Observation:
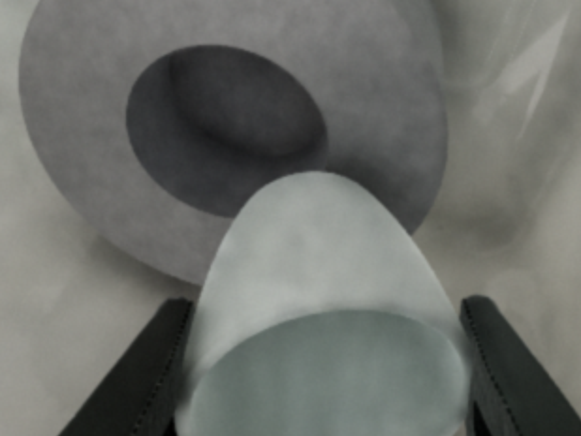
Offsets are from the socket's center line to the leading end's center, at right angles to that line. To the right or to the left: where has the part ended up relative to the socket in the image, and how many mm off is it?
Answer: To the right, 21.5 mm

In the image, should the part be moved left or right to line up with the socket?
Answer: Left

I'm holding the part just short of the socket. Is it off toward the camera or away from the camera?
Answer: It's off away from the camera.

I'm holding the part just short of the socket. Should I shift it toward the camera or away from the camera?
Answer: I should shift it toward the camera.

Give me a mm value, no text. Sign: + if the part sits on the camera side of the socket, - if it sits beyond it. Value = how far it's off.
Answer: -9.5

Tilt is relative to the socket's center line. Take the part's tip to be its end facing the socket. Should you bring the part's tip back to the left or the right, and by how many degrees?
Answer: The right, 14.5°

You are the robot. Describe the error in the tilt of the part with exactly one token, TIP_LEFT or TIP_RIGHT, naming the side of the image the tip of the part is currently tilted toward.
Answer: TIP_LEFT

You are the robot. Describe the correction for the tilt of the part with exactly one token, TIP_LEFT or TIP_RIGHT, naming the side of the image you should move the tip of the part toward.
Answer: TIP_RIGHT
